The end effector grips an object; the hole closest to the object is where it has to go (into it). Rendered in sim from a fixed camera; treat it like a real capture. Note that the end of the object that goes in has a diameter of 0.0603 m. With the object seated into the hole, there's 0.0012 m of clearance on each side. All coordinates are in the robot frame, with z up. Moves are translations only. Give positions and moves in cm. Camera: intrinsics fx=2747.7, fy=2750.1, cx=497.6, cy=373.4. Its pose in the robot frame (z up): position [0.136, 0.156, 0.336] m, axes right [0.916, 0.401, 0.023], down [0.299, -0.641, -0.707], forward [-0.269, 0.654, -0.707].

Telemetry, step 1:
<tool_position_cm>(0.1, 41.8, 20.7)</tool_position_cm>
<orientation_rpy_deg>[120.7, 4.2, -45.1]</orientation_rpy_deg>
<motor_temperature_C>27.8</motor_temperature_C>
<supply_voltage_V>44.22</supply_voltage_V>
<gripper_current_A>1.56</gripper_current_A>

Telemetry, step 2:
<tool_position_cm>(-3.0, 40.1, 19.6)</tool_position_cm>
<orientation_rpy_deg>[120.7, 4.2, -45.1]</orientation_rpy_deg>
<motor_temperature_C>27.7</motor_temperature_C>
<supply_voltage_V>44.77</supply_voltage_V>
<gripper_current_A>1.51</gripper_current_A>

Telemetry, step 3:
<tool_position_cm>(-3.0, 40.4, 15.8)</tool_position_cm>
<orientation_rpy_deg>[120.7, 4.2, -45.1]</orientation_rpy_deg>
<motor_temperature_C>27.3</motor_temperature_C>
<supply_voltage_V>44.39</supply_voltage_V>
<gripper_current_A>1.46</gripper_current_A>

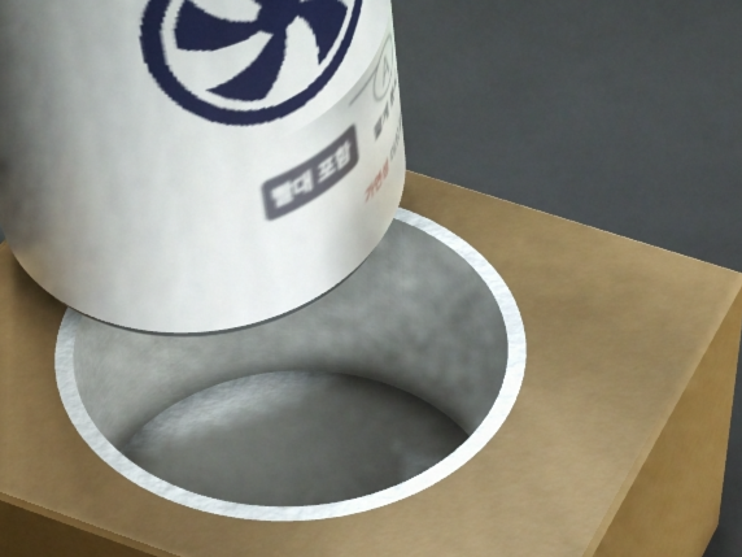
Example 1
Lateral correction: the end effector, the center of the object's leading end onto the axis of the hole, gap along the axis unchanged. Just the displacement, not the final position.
(2.2, -1.6, 0.0)

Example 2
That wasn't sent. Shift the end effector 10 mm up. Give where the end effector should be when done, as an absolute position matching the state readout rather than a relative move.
(-3.0, 40.4, 16.8)
